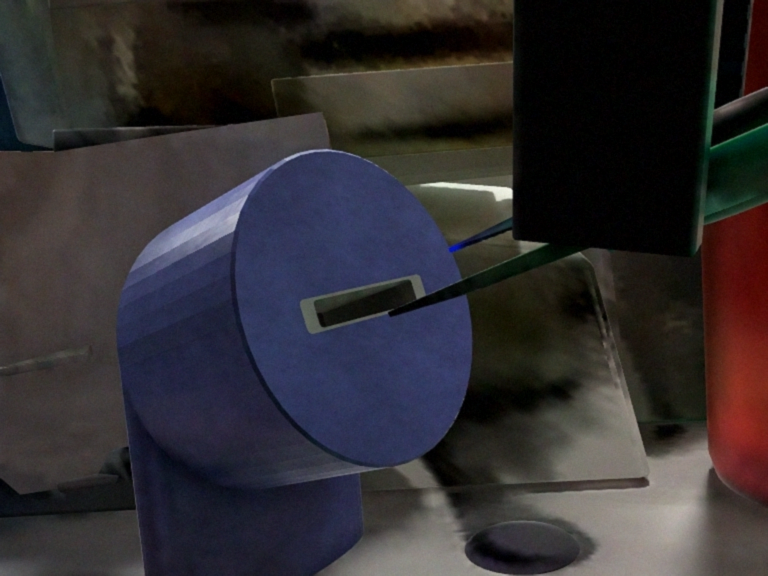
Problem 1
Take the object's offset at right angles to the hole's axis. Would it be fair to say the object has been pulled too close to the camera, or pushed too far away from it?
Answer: pulled
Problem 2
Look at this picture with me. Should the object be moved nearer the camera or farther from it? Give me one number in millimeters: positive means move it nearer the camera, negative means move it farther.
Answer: -4 mm
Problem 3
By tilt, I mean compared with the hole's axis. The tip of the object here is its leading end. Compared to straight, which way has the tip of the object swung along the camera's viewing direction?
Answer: Toward the camera
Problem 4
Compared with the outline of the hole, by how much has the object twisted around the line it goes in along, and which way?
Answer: Anticlockwise, 21°.
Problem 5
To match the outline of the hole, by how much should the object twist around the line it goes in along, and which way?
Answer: Clockwise, 21°.
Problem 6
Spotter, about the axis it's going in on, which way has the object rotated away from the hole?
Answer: Counterclockwise
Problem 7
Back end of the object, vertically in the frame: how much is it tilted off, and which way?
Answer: 2°, up
